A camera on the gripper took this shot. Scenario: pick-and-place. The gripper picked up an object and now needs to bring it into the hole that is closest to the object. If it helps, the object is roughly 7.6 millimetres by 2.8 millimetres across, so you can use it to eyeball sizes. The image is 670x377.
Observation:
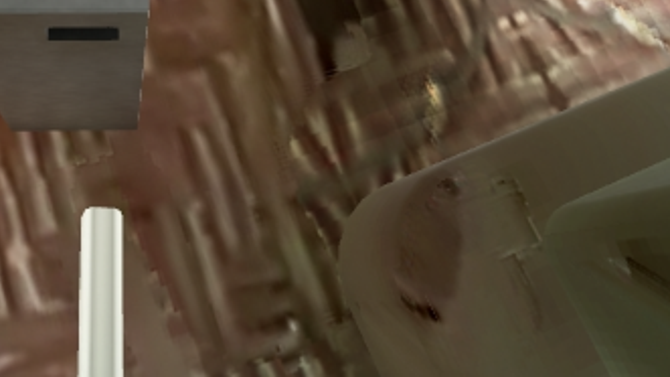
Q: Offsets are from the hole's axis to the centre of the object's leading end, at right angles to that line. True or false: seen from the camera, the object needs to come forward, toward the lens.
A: True
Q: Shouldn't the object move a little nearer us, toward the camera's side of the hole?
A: Yes
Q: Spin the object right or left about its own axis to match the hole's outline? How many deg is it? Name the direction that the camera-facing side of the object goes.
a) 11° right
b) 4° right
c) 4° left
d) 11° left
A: d
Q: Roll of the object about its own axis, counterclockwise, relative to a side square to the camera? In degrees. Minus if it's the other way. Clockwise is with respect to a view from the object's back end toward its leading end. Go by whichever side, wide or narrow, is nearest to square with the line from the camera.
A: -9
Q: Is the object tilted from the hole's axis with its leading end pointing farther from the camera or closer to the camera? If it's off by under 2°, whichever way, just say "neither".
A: farther
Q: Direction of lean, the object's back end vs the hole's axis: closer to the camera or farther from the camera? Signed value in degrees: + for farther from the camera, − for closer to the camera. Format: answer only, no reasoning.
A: -8
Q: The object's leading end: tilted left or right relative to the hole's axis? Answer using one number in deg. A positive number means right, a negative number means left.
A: 0
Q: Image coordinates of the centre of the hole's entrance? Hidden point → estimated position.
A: (82, 34)
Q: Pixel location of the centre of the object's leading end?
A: (101, 210)
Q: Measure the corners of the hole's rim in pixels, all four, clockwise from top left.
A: (44, 27), (118, 27), (118, 40), (47, 40)
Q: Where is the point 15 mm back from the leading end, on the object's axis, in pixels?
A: (100, 319)
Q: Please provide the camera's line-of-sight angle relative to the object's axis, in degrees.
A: 75°
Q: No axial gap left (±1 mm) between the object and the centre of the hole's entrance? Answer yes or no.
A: no
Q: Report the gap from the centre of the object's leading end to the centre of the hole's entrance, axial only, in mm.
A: 25 mm
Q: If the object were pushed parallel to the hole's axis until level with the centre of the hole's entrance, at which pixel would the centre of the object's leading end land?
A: (102, 45)
